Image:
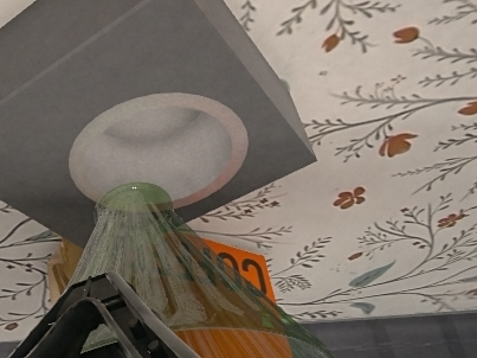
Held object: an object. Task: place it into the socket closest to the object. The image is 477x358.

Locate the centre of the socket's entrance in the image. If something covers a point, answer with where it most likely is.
[158, 159]
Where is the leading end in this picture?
[133, 209]
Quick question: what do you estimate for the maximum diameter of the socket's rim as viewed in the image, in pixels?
149
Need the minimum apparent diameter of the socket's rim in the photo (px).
95
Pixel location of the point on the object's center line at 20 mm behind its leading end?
[140, 250]
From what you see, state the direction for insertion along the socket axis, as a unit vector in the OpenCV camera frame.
[-0.08, -0.79, 0.61]
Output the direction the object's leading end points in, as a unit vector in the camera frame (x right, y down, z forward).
[-0.08, -0.70, 0.71]
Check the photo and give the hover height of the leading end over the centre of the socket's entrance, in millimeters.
3.3
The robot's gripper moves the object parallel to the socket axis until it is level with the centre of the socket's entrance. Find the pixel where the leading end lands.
[132, 202]
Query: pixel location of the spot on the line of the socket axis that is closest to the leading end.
[159, 167]
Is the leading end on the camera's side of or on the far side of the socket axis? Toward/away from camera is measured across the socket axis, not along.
Far side
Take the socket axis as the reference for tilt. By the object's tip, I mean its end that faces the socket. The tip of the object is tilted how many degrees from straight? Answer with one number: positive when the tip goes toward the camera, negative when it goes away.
-8°
